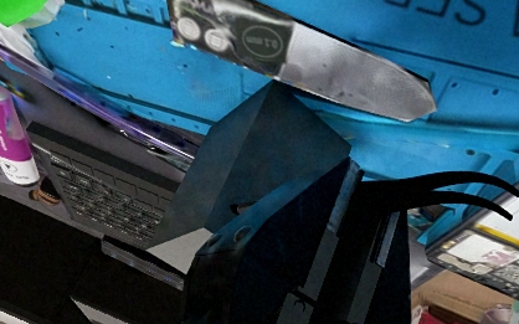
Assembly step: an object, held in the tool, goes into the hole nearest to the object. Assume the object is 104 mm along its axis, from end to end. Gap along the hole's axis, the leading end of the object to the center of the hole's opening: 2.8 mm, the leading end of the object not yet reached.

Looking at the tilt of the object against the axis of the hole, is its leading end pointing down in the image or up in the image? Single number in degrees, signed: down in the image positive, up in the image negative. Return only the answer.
-7

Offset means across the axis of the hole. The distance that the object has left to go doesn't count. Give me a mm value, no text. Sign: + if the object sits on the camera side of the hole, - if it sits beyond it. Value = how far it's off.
1.7

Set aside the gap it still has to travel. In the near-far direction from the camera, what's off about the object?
It's too near the camera.

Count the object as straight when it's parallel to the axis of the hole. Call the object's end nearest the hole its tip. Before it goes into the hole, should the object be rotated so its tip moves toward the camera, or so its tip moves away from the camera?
It should be rotated so its tip moves toward the camera.

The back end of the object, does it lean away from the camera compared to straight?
No

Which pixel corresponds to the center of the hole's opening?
(242,213)

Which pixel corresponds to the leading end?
(242,212)

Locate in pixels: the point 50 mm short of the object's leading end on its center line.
(319,204)

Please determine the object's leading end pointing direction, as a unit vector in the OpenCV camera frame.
[-0.44, 0.03, 0.90]

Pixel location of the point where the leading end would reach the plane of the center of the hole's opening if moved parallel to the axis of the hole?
(238,214)

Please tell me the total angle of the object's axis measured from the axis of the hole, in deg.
11 degrees
